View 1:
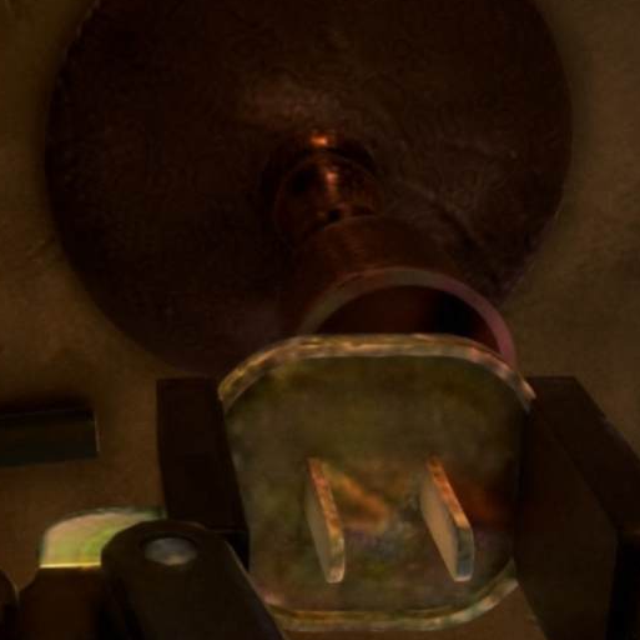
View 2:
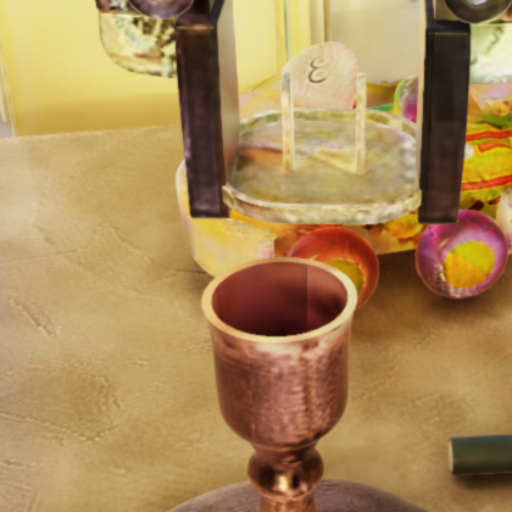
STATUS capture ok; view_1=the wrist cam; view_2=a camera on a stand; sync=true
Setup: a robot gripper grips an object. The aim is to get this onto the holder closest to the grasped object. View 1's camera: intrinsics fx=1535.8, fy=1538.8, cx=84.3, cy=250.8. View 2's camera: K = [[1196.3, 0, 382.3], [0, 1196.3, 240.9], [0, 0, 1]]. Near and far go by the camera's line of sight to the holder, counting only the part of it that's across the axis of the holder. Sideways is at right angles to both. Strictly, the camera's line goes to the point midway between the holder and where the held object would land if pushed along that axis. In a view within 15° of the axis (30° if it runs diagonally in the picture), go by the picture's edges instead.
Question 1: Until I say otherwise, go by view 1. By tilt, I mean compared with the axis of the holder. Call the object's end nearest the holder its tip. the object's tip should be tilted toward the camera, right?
yes

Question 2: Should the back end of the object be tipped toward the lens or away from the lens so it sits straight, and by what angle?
Away from the lens, 4°

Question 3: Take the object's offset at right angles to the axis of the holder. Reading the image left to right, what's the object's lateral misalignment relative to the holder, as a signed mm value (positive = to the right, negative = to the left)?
-8 mm

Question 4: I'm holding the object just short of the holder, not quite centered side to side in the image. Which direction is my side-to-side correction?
Rightward.

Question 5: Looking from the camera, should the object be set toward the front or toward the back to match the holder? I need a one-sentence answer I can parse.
It should be set toward the back.

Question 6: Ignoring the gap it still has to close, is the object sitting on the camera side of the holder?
Yes
